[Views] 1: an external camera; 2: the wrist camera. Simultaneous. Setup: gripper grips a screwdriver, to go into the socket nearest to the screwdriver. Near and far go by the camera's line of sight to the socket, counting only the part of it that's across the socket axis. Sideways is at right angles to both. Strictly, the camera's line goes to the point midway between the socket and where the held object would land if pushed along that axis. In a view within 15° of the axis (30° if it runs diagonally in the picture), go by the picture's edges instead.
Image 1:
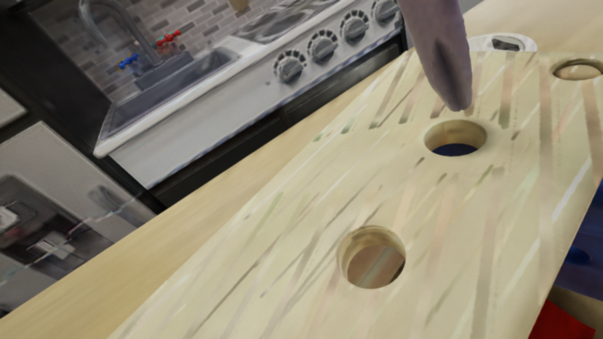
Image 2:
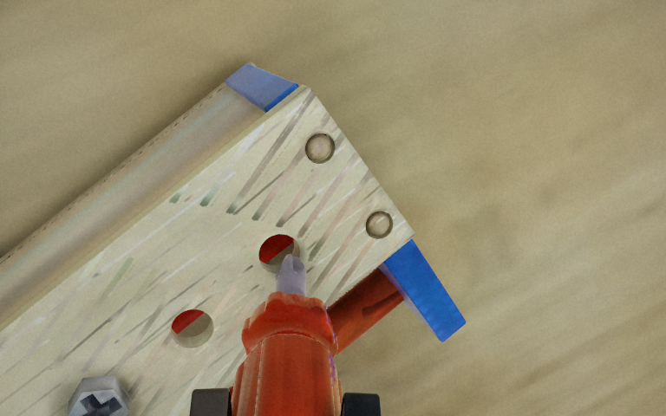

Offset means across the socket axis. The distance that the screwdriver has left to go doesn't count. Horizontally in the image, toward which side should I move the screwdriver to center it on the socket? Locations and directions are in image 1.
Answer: The left.
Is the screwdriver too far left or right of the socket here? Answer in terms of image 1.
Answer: right
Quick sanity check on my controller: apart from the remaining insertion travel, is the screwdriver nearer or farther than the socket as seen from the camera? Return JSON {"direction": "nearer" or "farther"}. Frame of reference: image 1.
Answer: {"direction": "farther"}
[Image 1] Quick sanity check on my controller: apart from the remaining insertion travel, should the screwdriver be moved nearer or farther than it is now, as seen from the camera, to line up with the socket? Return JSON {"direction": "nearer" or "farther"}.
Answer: {"direction": "nearer"}
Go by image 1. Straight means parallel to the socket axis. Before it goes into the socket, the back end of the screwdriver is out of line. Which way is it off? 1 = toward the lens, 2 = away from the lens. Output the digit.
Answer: 1
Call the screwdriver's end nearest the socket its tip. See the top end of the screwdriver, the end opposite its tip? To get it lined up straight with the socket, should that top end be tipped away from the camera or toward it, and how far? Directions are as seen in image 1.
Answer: Away from the camera, 7 degrees.
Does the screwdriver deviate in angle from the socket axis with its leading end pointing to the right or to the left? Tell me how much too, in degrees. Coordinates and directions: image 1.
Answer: Right, 11°
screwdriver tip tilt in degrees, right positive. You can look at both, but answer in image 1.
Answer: 11
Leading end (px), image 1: (461, 106)
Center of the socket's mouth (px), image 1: (453, 136)
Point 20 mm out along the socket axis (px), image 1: (452, 69)
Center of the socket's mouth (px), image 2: (279, 254)
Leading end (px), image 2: (291, 260)
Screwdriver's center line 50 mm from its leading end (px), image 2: (290, 323)
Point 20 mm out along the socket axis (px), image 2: (292, 273)
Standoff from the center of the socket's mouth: 9 mm
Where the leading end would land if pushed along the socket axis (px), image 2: (285, 252)
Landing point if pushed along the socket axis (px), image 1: (460, 132)
